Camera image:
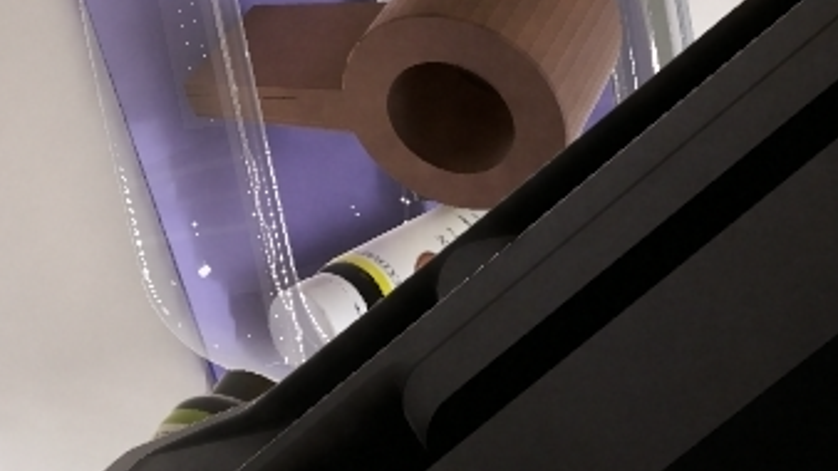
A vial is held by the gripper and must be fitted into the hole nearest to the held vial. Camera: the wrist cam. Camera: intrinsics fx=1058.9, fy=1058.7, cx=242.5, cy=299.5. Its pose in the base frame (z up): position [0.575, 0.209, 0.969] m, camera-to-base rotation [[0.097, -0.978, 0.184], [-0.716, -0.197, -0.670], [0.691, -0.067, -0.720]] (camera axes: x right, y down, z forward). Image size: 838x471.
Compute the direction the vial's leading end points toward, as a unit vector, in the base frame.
[0.84, -0.54, 0.02]
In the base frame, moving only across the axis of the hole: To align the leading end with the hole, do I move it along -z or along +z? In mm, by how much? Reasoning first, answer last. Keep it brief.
Move right ≈ 0.1 mm, along [-0.46, -0.66, 0.60]
Move farther from the camera ≈ 2.2 mm, along [-0.34, -0.49, -0.80]
z: 0.1 × 0.6 + 2.2 × -0.8 = -1.7 mm
Final answer: -z, 1.7 mm
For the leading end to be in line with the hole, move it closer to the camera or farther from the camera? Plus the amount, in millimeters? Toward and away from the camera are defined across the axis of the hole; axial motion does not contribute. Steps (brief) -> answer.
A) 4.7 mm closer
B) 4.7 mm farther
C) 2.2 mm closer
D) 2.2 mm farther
Leading end at [266, 404], hole at [449, 120]
Gap along the axis ≈ 74.8 mm
Pushed straight in, it lands at [453, 112]
Its miss has a component of 8.6 px closer to the camera
Scale that way ≈ 3.9 px/mm
Offset = 8.6 / 3.9 = 2.2 mm
Final answer: D
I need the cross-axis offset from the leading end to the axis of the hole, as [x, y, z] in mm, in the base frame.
[-0.8, -1.1, -1.7]
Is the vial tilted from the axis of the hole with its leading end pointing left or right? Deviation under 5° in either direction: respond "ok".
ok
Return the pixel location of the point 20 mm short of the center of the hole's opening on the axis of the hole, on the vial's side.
[406, 185]
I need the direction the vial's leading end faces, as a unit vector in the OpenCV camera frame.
[0.48, -0.72, 0.50]
